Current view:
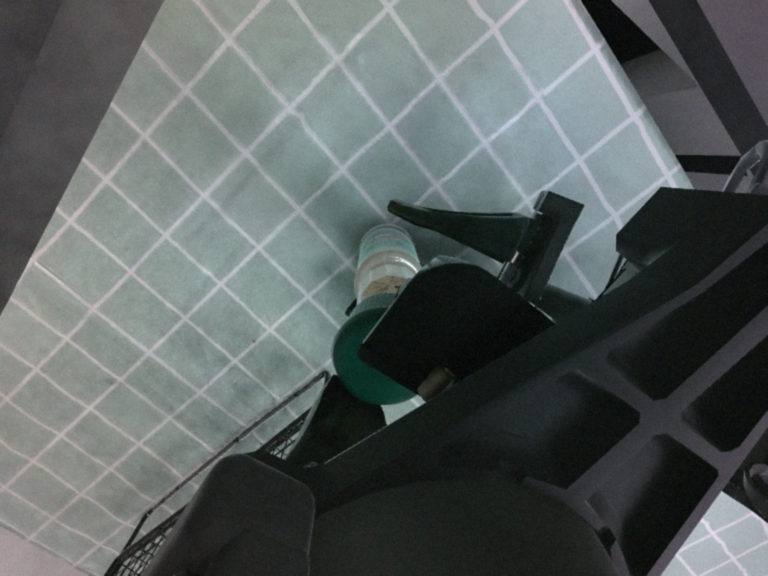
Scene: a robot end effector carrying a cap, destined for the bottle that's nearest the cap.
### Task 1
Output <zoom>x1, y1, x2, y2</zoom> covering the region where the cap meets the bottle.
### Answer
<zoom>310, 240, 480, 410</zoom>
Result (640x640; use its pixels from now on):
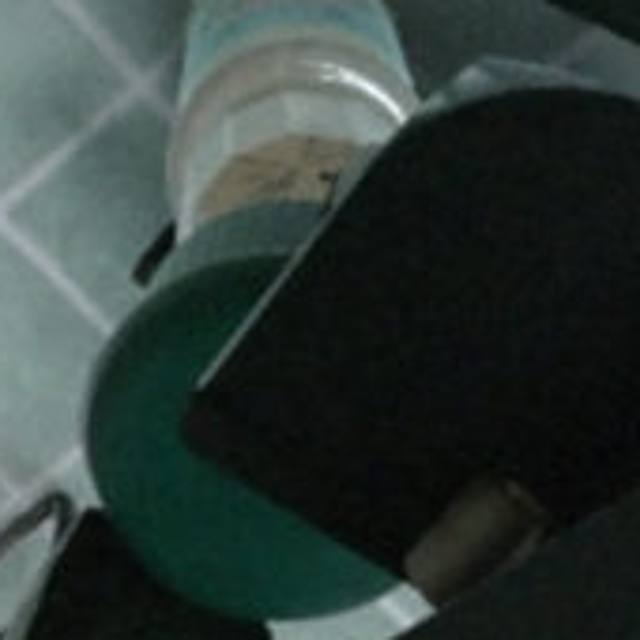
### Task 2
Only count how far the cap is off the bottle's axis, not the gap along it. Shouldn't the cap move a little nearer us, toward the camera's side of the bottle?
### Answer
Yes
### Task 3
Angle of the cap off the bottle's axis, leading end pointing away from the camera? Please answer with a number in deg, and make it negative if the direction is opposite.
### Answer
2.0
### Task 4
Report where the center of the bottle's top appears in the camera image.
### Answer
[306, 250]
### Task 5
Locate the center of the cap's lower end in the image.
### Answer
[295, 347]
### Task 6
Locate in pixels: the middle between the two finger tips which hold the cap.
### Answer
[288, 391]
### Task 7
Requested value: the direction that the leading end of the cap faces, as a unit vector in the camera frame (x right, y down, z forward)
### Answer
[0.05, -0.31, 0.95]
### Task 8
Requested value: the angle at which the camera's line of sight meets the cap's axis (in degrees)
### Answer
25.0
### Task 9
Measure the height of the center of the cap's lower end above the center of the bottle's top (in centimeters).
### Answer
2.12
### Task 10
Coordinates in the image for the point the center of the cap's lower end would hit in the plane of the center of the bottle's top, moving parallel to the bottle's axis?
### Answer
[290, 266]
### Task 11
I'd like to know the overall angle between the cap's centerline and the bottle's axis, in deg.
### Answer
4.5
